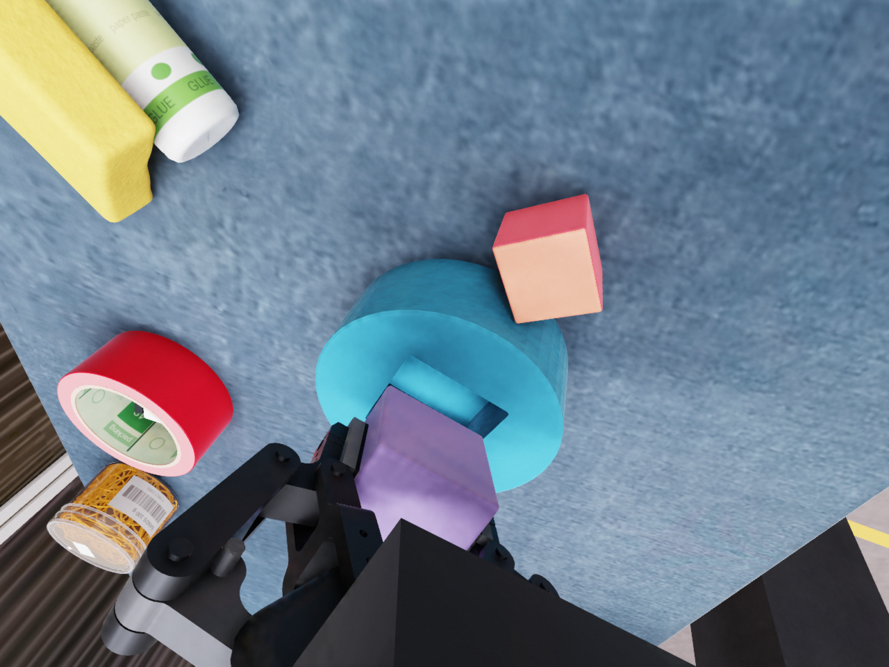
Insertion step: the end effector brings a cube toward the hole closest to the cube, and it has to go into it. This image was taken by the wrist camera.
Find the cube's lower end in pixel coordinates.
x=407, y=454

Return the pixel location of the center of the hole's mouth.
x=432, y=416

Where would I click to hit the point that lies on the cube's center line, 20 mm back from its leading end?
x=405, y=480

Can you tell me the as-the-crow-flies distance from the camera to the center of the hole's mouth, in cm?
24.5 cm

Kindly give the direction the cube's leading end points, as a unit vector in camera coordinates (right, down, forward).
[-0.05, -0.30, 0.95]

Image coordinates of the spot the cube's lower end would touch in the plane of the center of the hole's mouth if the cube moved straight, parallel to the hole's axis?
x=423, y=411

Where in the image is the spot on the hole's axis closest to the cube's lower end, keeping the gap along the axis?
x=417, y=459

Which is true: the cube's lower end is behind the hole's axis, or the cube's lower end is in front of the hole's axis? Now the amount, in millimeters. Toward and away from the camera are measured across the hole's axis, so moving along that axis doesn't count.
1 mm in front

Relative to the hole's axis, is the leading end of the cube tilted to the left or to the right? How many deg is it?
10.1° left

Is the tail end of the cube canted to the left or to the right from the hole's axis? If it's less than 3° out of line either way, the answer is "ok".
Right

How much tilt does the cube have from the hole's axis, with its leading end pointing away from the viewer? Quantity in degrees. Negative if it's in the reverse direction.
24.0

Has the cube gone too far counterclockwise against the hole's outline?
No
